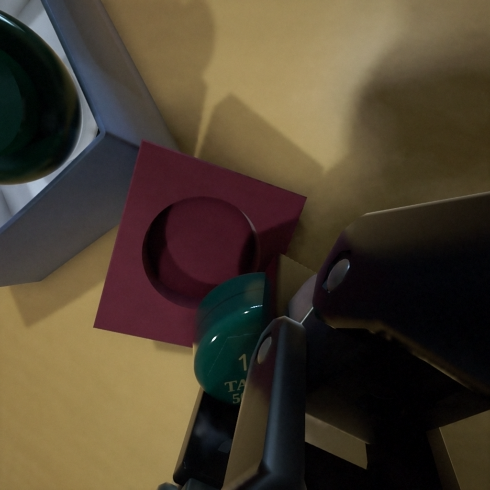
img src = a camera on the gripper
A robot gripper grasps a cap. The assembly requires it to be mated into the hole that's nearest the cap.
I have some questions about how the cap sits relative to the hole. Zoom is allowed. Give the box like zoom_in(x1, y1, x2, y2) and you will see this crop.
zoom_in(70, 160, 360, 450)
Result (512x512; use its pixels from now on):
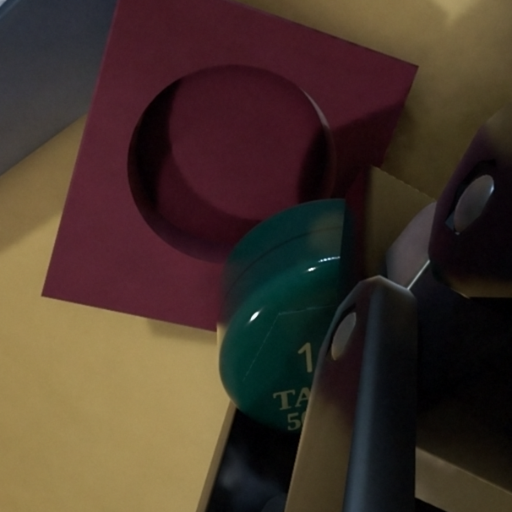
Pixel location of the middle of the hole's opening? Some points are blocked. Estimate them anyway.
[235, 169]
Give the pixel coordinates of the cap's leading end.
[321, 284]
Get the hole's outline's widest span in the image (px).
209
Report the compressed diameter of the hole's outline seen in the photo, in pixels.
199
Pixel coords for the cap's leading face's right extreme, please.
[419, 256]
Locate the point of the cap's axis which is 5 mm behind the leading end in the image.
[327, 303]
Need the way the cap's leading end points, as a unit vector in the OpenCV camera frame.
[-0.19, -0.46, 0.87]
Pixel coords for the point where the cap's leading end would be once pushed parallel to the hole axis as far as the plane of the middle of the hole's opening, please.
[308, 251]
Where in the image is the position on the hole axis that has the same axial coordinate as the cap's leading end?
[237, 191]
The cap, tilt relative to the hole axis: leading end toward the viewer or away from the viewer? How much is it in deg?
14° toward
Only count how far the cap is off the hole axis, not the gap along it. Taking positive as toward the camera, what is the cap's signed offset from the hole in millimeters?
-22.2 mm
